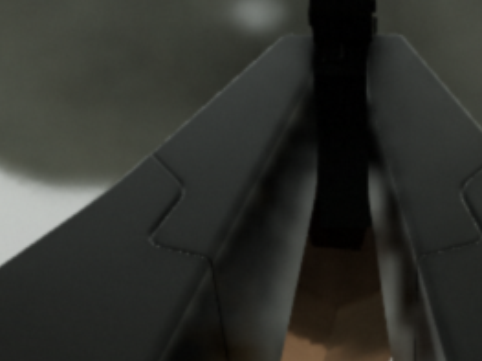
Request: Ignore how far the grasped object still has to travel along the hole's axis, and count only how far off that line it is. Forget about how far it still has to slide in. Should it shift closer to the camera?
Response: No
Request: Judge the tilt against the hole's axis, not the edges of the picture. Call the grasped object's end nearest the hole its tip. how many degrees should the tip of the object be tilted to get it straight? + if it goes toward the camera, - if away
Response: -3°
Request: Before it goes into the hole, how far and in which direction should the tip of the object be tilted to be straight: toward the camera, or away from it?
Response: 3° away from the camera
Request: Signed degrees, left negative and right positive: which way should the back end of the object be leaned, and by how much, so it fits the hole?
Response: +11°
